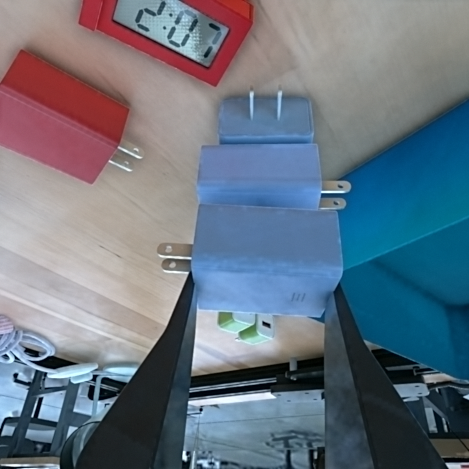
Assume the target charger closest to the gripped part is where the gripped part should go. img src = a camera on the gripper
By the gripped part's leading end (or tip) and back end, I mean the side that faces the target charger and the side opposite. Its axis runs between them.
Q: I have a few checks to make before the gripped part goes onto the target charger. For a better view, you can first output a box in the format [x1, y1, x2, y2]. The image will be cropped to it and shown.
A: [110, 80, 380, 350]
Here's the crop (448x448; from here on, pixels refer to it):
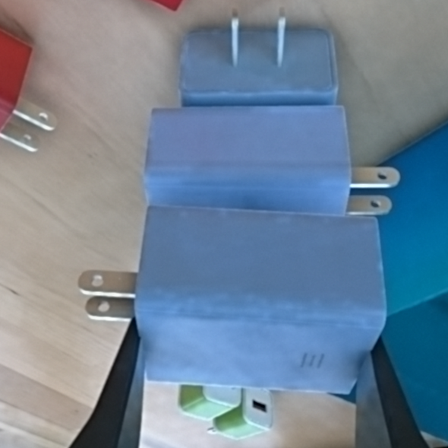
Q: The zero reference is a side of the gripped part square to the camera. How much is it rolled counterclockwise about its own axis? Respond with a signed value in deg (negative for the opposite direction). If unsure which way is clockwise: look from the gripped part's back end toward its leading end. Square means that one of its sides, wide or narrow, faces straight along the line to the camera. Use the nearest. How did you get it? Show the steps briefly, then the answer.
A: Across its leading end, its midline runs from [153, 250] to [357, 262]
Square to the camera, that would run from [153, 254] to [358, 258]
So it's rolled about 4° clockwise
Answer: -4
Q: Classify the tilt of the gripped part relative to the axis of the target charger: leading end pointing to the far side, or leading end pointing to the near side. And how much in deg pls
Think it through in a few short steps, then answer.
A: If it were straight, the gripped part would be seen about 56° from end-on
It's seen about 56° from end-on
Its back end leans 56 - 56 = 0°
Answer: 0°
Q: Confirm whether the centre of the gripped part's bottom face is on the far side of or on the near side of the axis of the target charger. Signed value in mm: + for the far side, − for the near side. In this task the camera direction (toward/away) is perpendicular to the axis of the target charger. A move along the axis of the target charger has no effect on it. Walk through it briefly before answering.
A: Leading end at [254, 256], target charger at [246, 230]
Gap along the axis ≈ 13.7 mm
Pushed straight on, it lands at [254, 214]
Its miss has a component of 16.0 px to the near side
Scale that way ≈ 2.17 px/mm
Offset = 16.0 / 2.17 = 7.4 mm
Answer: -7.4
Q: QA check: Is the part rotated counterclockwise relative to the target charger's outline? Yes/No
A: No
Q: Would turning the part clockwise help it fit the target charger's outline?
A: No.
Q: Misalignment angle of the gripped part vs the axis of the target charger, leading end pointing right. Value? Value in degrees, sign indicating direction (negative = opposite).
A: 1
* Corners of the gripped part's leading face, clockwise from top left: [148, 199], [375, 212], [342, 302], [157, 291]
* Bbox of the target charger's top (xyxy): [142, 181, 352, 272]
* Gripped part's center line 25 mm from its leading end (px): [253, 342]
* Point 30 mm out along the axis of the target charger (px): [245, 324]
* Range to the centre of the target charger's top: 18.6 cm
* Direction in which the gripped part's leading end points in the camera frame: [0.06, -0.83, 0.55]
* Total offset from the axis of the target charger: 7.8 mm
